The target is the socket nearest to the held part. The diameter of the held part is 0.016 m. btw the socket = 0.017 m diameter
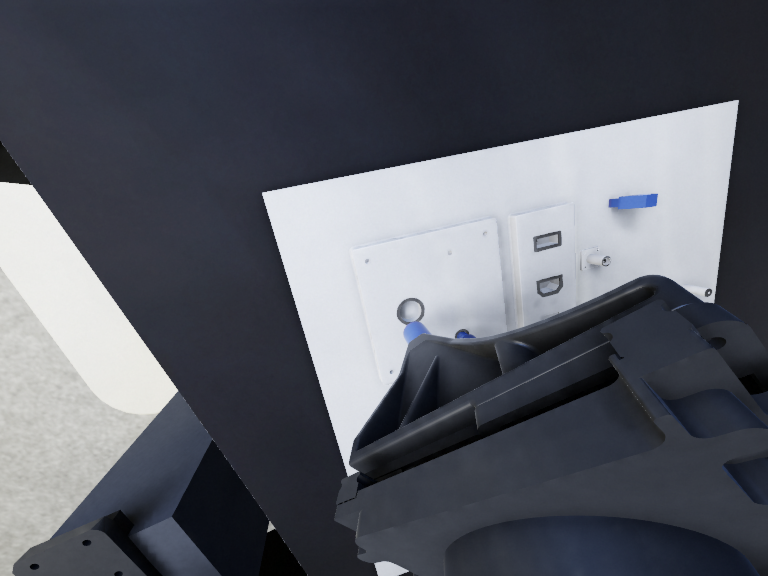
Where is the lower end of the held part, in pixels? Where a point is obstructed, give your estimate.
(414, 332)

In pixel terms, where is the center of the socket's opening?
(410, 311)

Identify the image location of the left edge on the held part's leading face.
(403, 333)

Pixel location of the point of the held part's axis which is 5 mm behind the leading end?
(416, 335)

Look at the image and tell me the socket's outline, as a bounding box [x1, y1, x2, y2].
[399, 301, 421, 322]

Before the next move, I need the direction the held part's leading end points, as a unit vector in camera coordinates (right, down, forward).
[-0.17, -0.23, 0.96]

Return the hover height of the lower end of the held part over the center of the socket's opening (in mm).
26.9 mm

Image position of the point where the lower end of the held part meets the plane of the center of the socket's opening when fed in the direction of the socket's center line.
(404, 318)

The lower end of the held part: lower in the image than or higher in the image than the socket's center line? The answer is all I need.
lower

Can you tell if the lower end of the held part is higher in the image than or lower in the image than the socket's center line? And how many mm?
lower, 5.3 mm
